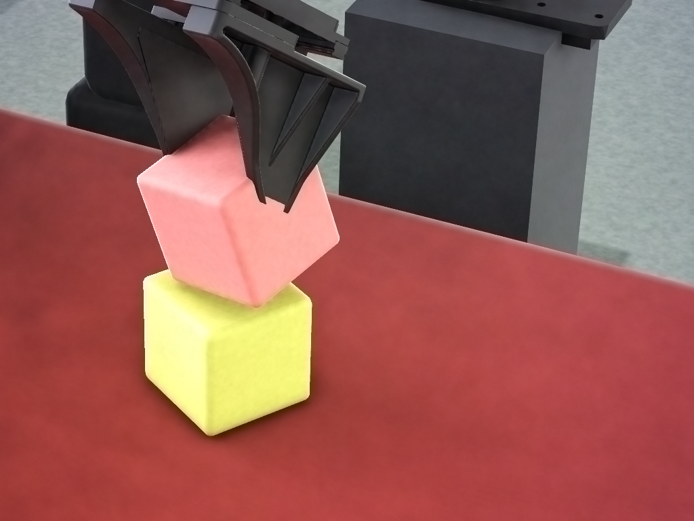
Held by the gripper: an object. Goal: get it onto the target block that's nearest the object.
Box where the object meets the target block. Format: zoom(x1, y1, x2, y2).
zoom(30, 50, 460, 480)
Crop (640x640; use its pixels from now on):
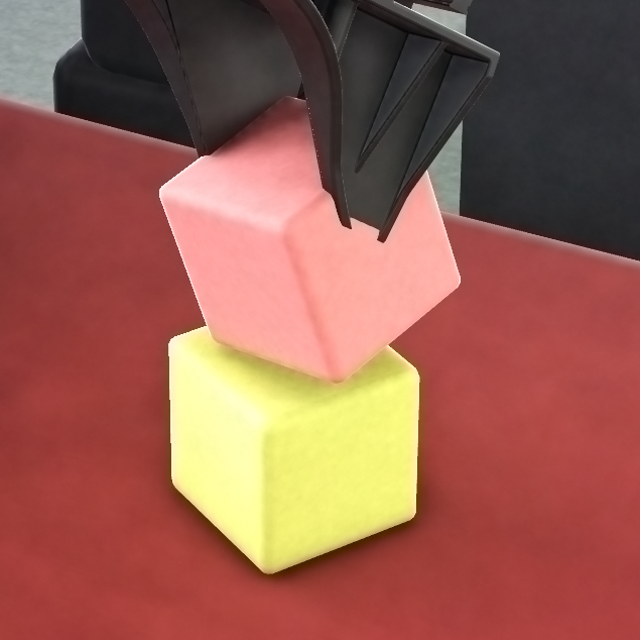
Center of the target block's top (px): (292, 352)
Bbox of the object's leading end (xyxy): [212, 246, 463, 388]
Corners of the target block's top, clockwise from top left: (167, 336), (318, 284), (419, 369), (265, 425)
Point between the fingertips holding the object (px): (295, 253)
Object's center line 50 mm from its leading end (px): (294, 186)
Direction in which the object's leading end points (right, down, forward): [0.25, 0.81, 0.54]
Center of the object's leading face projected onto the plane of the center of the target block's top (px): (337, 346)

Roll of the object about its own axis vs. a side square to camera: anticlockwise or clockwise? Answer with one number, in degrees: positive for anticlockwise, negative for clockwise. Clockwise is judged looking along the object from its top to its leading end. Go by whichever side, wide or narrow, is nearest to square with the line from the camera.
35

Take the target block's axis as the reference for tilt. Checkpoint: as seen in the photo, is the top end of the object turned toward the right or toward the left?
left

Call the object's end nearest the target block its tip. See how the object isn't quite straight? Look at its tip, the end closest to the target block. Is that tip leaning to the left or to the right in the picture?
Right

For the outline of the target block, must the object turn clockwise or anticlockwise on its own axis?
Clockwise

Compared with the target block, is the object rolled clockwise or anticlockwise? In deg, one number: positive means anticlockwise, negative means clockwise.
12

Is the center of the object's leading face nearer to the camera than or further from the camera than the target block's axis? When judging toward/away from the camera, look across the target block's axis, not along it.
Further

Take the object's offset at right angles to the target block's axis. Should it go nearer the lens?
Yes
